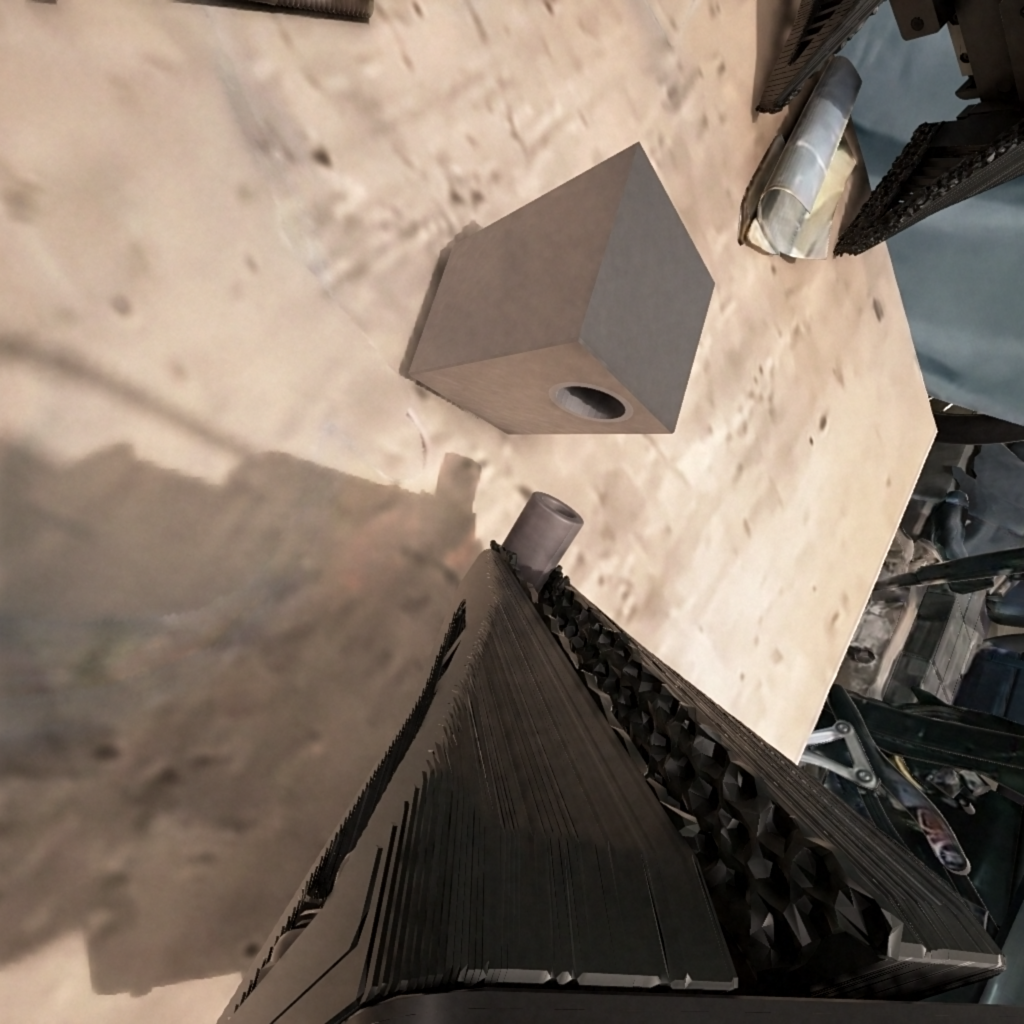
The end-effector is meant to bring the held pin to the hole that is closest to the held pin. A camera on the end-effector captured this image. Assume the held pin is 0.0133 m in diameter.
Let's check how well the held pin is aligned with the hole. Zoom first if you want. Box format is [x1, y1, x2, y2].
[360, 310, 700, 650]
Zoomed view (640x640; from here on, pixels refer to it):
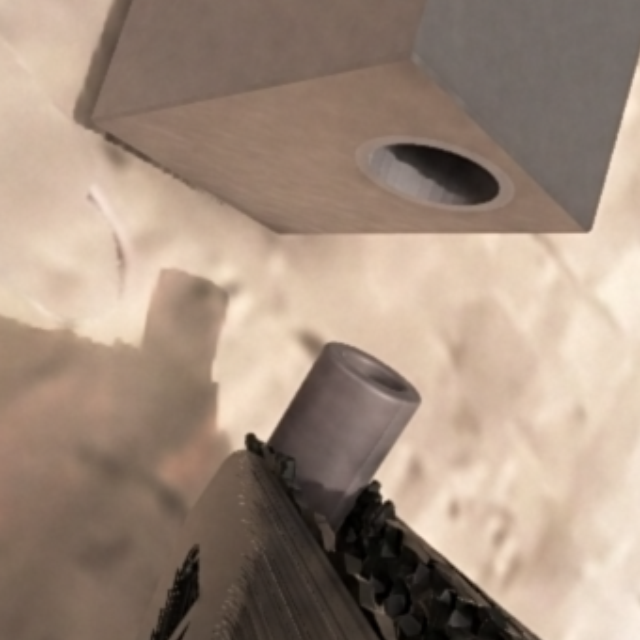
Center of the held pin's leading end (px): [375, 370]
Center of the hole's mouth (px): [433, 176]
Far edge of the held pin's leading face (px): [383, 361]
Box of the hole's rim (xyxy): [368, 143, 499, 205]
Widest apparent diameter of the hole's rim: 135 px
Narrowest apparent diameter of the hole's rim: 53 px
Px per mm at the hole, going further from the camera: 3.3
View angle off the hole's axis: 67°
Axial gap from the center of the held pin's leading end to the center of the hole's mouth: 24.7 mm
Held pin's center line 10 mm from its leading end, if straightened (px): [350, 451]
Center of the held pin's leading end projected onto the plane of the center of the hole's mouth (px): [432, 178]

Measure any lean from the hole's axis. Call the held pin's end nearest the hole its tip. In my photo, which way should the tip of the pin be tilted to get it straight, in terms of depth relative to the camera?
Away from the camera

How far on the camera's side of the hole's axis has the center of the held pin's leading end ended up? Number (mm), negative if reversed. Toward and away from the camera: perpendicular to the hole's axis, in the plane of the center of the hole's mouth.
-0.5

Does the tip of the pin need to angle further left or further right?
Further left

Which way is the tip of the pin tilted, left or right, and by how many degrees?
Right, 15 degrees
